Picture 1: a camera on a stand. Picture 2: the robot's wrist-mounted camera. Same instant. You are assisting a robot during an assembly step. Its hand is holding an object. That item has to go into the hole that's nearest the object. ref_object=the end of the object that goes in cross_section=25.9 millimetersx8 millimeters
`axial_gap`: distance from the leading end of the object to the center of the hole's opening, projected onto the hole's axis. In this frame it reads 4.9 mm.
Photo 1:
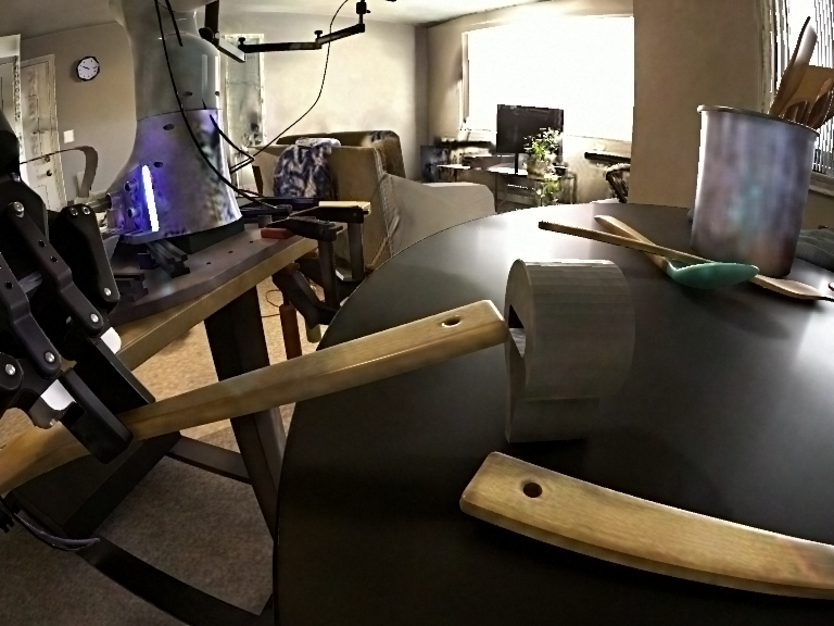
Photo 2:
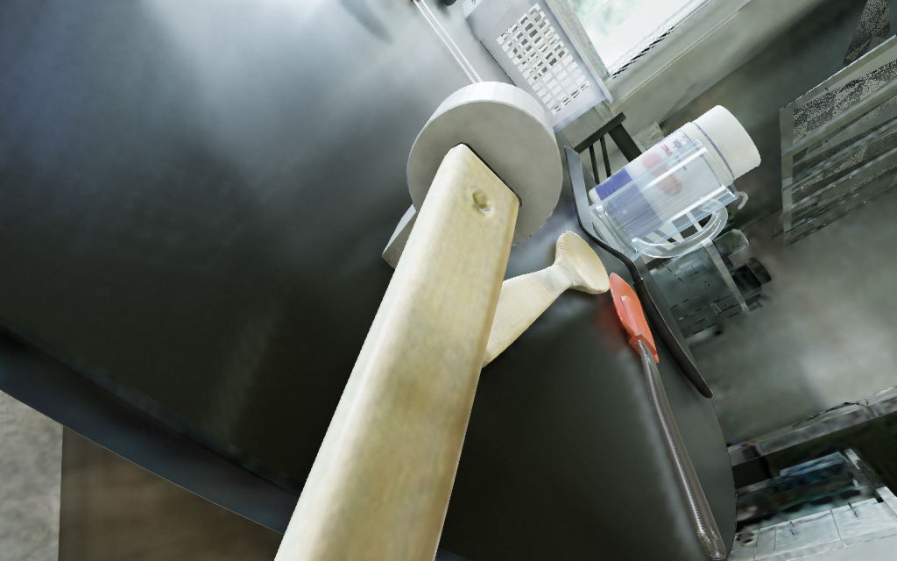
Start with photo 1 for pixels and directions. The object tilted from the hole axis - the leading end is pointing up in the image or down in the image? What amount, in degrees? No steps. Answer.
17.4° up

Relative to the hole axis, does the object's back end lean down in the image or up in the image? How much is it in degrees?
17.4° down

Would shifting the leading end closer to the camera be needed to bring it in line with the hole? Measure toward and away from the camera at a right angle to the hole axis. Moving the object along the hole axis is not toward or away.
yes

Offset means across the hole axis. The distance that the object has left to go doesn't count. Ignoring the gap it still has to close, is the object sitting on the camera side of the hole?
No

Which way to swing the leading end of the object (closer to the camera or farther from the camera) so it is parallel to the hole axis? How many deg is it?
1.2° farther

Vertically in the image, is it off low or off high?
High

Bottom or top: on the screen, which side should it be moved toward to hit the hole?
bottom
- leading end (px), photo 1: (501, 317)
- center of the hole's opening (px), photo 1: (516, 329)
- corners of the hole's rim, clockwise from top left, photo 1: (509, 301), (526, 332), (523, 361), (507, 326)
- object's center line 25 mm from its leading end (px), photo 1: (430, 340)
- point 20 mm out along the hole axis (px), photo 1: (457, 329)
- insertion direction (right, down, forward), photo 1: [1.00, 0.00, -0.02]
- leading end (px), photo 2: (484, 175)
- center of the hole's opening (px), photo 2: (482, 182)
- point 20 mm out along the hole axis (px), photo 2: (477, 208)
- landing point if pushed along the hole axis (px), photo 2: (485, 169)
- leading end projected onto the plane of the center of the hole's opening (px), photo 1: (515, 317)

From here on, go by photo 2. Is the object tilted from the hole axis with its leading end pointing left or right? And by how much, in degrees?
5.1° right

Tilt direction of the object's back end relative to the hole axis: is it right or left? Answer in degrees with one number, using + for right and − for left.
-5.1

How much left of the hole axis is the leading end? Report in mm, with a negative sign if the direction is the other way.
-0.2

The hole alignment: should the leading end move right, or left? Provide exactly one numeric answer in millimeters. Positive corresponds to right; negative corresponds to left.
-0.2

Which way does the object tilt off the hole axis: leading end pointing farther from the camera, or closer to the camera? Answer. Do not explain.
closer

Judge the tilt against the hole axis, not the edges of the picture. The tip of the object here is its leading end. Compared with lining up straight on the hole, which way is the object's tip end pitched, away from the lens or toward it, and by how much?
Toward the lens, 16.7°
